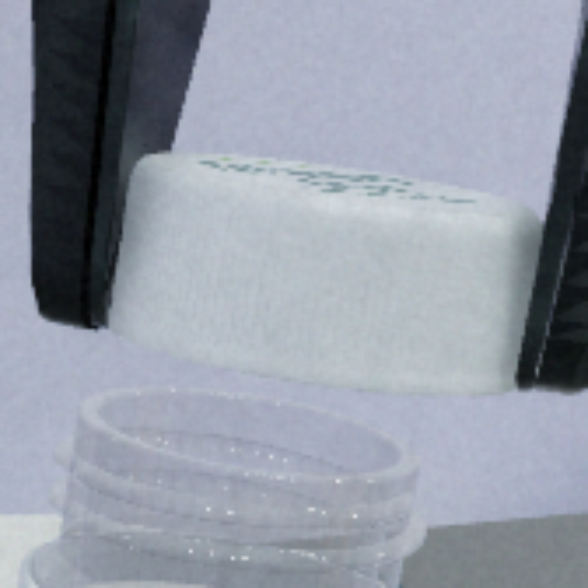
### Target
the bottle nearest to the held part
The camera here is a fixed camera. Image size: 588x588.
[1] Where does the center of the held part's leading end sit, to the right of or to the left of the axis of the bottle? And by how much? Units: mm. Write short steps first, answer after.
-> Bottom at (313, 352), bottle at (249, 429)
Gap along the axis ≈ 5.3 mm
Pushed straight on, it lands at (301, 423)
Its miss has a component of 50.3 px right
Scale that way ≈ 13.83 px/mm
Offset = 50.3 / 13.83 = 3.6 mm
=> Right, 3.6 mm
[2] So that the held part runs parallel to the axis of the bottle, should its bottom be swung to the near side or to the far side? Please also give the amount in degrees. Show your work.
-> If it were straight, the held part would be seen about 79° from end-on
It's seen about 82° from end-on
Its tail end leans 82 - 79 = 3° to the far side, so its bottom points to the near side
=> Far side, 3°
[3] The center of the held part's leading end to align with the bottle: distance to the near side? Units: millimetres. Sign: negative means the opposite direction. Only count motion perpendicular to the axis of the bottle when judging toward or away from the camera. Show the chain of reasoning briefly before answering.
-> Bottom at (313, 352), bottle at (249, 429)
Gap along the axis ≈ 5.3 mm
Pushed straight on, it lands at (301, 423)
Its miss has a component of 14.3 px to the far side
Scale that way ≈ 3.05 px/mm
Offset = 14.3 / 3.05 = 4.7 mm
=> +4.7
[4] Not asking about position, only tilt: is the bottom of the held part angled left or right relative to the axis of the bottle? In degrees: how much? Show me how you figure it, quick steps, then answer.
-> Bottom at (313, 352)
10 mm back along its center line: (334, 215)
If it were straight, that would be at (336, 216)
The difference has a component of 2.2 px left
At about 13.98 px/mm, that's 2.2 / 13.98 = 0.2 mm
Its tail end leans asin(0.2 / 10) = 1° that way, so its bottom points right
=> Right, 1°
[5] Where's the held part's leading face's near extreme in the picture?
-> (310, 385)
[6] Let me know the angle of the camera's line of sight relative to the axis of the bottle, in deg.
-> 77°
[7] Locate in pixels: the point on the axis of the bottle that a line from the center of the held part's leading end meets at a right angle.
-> (261, 357)
